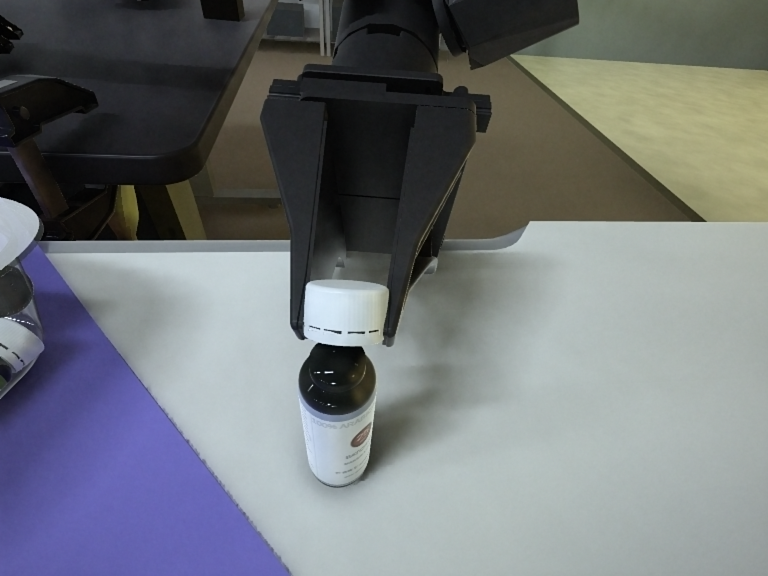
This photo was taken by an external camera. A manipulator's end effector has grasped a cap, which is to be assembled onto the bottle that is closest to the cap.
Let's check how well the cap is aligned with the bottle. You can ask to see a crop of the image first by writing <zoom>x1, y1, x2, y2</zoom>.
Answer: <zoom>270, 270, 420, 420</zoom>
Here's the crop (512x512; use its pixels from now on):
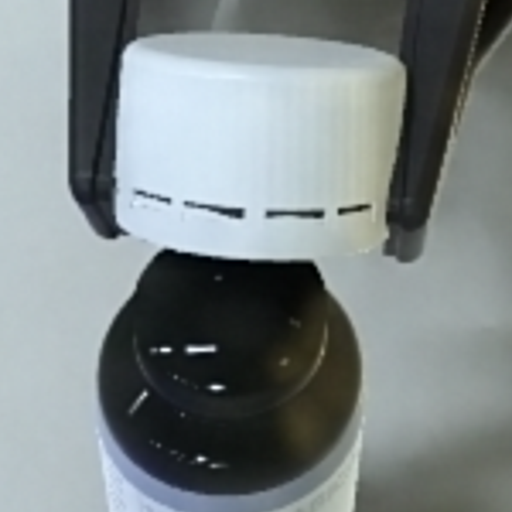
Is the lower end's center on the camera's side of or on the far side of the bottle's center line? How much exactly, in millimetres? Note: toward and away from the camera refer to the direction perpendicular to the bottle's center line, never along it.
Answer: 0.5 mm to the camera's side
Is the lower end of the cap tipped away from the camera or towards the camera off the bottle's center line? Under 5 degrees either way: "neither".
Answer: towards
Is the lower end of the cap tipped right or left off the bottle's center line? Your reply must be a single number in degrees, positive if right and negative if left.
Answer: -4
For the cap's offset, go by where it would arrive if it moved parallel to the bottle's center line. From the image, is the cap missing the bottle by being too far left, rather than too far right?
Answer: No
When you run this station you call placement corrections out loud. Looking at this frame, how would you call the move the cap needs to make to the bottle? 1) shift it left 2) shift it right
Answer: 1
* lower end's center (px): [255, 223]
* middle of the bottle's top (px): [230, 301]
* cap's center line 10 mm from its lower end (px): [263, 95]
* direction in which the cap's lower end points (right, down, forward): [-0.07, 0.99, 0.12]
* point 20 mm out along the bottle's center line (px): [228, 138]
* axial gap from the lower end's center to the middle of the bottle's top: 10.8 mm
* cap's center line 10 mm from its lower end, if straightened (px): [255, 135]
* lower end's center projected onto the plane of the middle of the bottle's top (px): [254, 305]
